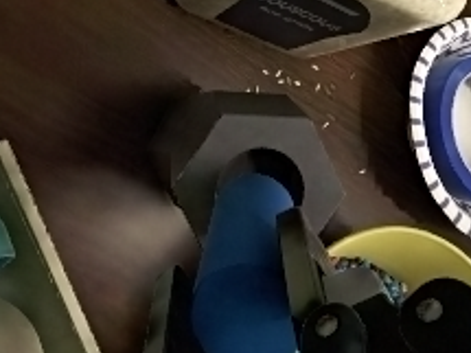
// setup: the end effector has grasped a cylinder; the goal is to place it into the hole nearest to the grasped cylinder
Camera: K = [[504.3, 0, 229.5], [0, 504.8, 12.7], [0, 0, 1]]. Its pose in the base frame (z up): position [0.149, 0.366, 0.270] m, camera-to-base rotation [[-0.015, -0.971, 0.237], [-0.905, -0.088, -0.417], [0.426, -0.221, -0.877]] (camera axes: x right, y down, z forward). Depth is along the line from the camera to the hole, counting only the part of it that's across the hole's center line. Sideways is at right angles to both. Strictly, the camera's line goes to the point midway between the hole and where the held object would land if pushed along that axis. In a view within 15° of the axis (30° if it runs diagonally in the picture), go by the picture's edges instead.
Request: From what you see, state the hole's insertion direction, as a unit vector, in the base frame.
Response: [0.29, -0.31, -0.90]

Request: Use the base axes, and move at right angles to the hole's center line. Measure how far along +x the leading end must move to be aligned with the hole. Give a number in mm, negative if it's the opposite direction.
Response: +4

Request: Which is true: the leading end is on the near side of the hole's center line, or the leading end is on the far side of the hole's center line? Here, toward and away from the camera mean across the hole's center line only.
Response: far side

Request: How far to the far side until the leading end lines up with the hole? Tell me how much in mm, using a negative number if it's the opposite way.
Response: -3

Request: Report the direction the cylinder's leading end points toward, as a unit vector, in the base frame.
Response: [0.29, -0.48, -0.82]

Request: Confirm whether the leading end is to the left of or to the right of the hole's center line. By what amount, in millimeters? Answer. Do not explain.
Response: left, 5 mm

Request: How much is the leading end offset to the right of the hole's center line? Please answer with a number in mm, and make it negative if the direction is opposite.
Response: -5

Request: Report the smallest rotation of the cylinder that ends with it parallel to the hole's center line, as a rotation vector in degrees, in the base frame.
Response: [11, 1, 3]

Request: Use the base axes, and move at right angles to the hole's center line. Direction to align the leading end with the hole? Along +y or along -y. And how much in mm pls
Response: -y, 3 mm

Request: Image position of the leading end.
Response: [254, 212]

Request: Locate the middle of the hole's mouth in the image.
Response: [260, 192]

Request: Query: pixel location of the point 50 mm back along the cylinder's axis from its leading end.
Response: [247, 296]

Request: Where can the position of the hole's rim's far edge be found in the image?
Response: [275, 232]

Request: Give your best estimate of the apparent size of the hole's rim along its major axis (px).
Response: 91 px

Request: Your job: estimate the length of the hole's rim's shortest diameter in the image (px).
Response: 86 px

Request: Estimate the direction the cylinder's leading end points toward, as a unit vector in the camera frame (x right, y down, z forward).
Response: [0.08, -0.06, 0.99]

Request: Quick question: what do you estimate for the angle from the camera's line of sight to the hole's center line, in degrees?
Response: 25°

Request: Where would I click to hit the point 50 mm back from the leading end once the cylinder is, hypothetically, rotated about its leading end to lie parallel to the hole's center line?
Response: [283, 295]
